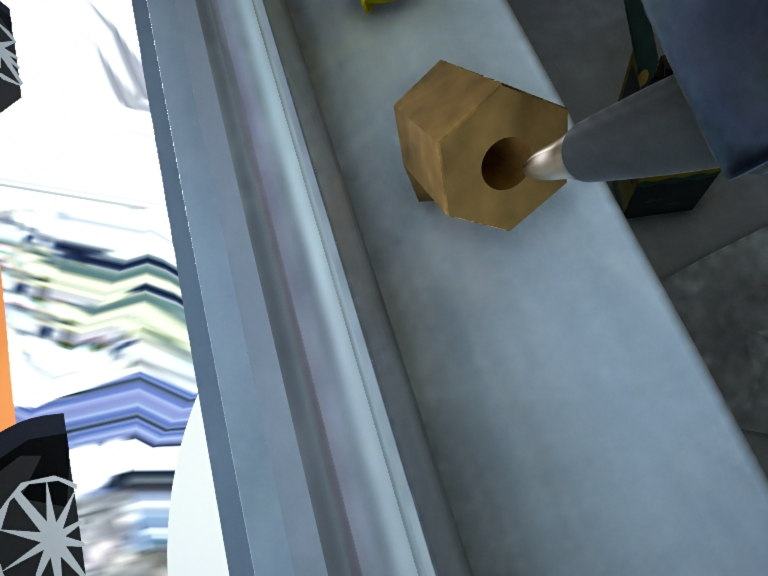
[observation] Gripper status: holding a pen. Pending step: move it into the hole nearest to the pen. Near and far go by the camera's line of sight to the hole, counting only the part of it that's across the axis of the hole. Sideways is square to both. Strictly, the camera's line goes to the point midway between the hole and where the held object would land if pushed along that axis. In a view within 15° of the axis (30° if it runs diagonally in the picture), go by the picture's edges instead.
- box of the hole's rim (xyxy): [481, 137, 531, 190]
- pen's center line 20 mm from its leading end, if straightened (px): [583, 203]

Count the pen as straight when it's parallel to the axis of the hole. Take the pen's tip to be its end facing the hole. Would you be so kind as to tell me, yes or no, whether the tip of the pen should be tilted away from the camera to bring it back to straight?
No

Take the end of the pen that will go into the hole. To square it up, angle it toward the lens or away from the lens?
Toward the lens
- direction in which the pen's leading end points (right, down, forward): [-0.13, -0.11, 0.99]
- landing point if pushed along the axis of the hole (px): [508, 155]
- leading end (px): [530, 169]

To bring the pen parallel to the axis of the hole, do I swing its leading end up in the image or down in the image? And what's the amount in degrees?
18 degrees up

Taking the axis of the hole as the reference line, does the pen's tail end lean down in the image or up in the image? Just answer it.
up
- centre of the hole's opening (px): [506, 164]

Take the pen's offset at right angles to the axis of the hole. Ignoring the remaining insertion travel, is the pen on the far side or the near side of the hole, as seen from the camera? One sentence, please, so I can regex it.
It is on the near side.
